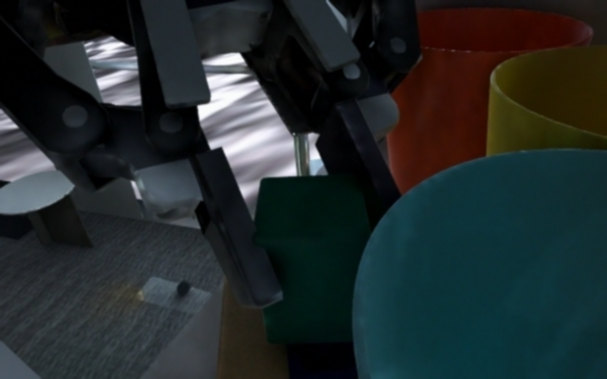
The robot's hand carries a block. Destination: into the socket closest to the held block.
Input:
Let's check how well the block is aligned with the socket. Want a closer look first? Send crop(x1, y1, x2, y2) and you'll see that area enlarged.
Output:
crop(190, 129, 440, 379)
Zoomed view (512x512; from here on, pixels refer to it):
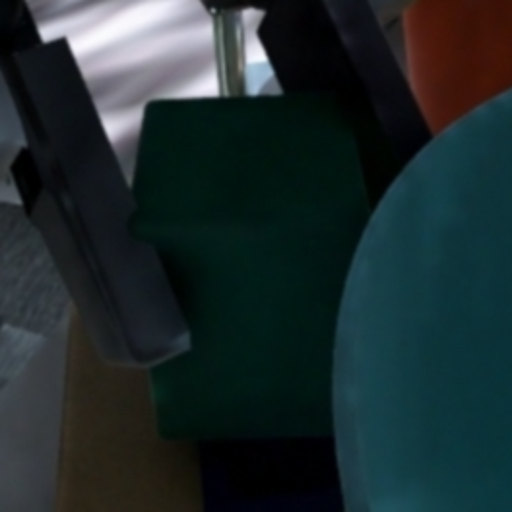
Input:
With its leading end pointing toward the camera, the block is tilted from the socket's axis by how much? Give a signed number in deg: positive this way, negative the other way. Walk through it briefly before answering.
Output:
If it were straight, the block would be seen about 42° from end-on
It's seen about 41° from end-on
Its upper end leans 42 - 41 = 1° toward the camera, so its leading end points away from the camera
So: -1
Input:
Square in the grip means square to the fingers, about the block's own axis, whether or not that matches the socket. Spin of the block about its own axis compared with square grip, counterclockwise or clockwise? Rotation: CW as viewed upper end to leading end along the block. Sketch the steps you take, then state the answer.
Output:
Across its leading end, its midline runs from (163, 365) to (350, 358)
Square in the fingers, that would run from (171, 399) to (335, 326)
So it's rolled about 27° clockwise
So: clockwise
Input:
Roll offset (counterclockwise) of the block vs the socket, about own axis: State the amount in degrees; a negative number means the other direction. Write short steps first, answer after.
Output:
Across its leading end, its midline runs from (163, 365) to (350, 358)
Matched to the socket, that would run from (163, 372) to (348, 350)
So it's rolled about 6° clockwise
So: -6
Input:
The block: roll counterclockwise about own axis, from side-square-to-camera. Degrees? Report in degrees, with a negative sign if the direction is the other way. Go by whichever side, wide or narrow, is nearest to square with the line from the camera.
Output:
-1
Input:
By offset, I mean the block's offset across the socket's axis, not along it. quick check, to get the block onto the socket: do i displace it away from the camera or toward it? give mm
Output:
toward the camera, 4.6 mm
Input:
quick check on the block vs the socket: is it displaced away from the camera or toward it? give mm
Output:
away from the camera, 4.6 mm
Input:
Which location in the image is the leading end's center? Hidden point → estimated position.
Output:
(256, 361)
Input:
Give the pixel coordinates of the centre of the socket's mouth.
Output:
(318, 398)
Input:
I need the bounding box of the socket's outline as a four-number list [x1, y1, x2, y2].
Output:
[211, 315, 445, 500]
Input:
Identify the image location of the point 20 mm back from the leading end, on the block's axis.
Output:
(251, 253)
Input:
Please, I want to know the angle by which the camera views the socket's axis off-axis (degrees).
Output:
39 deg
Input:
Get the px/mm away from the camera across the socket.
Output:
6.0
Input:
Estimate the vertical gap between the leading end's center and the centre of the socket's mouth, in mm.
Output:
2.3 mm
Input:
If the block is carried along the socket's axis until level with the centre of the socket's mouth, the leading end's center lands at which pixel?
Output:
(257, 373)
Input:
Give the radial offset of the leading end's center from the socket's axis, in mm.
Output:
9.4 mm
